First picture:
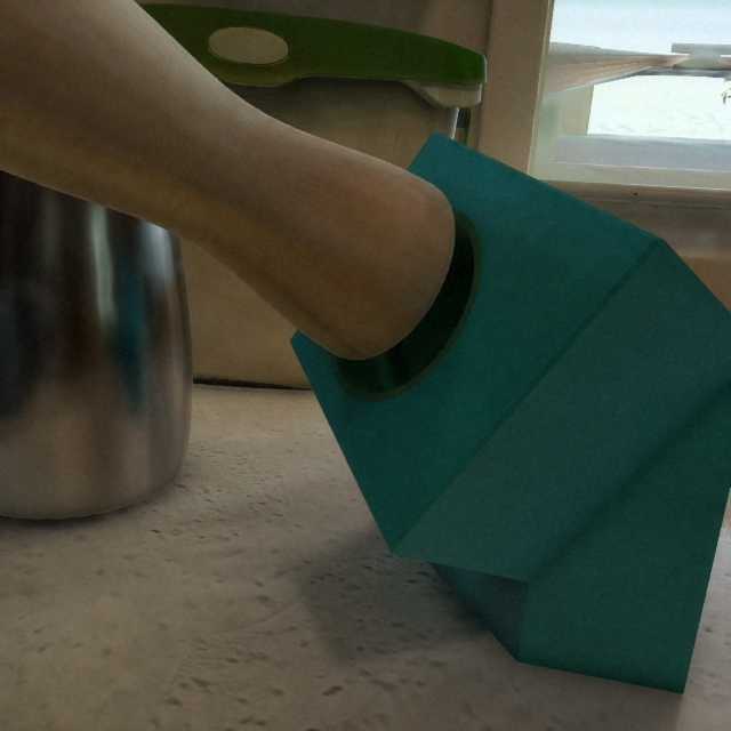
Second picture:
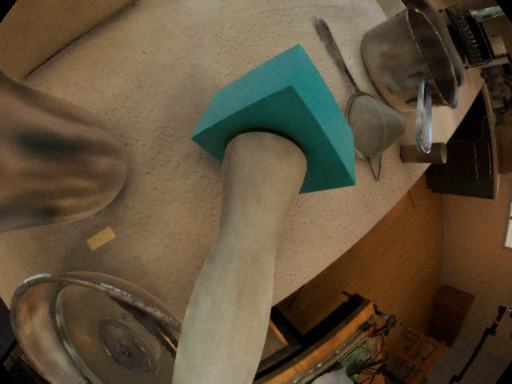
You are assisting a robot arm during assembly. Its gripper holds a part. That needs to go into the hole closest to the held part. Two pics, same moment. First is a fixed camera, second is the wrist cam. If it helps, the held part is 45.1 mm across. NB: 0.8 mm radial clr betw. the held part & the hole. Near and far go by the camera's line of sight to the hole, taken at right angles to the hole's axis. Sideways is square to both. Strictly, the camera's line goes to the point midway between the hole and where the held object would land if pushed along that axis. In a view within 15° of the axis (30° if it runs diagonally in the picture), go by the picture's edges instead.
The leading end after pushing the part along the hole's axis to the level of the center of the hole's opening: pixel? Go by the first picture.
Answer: (401, 283)

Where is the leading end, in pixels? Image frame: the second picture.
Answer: (266, 156)

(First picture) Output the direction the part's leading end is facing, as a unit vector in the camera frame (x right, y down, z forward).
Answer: [0.74, 0.33, 0.58]

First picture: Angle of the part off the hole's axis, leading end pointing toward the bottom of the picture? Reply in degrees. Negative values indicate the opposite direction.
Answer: -0.6

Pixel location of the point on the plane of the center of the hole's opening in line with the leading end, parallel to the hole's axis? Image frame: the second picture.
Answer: (268, 151)

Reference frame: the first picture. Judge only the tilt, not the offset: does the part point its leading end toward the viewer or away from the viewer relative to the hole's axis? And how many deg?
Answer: Away, 0.4°

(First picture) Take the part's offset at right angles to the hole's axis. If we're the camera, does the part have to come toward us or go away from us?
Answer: toward us

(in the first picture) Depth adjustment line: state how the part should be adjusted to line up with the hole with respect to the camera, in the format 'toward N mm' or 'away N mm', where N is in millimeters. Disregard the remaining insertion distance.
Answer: toward 2.3 mm

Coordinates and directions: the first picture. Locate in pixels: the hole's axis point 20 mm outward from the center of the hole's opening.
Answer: (332, 264)

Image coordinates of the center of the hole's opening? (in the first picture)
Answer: (396, 301)

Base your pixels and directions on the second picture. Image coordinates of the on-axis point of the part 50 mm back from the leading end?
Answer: (244, 245)

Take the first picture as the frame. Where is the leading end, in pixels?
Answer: (388, 276)

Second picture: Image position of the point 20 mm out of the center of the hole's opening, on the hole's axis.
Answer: (258, 185)

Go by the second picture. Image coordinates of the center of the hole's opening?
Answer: (266, 155)

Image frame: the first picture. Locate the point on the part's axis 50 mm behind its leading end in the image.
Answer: (196, 162)

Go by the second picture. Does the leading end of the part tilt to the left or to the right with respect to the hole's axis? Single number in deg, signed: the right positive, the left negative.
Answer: 0.0

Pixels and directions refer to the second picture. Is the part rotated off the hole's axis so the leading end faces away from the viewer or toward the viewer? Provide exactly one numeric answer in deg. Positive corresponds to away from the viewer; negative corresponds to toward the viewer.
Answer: -0.7

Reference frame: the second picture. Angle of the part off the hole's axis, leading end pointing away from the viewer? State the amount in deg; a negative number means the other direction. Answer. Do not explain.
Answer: -0.7
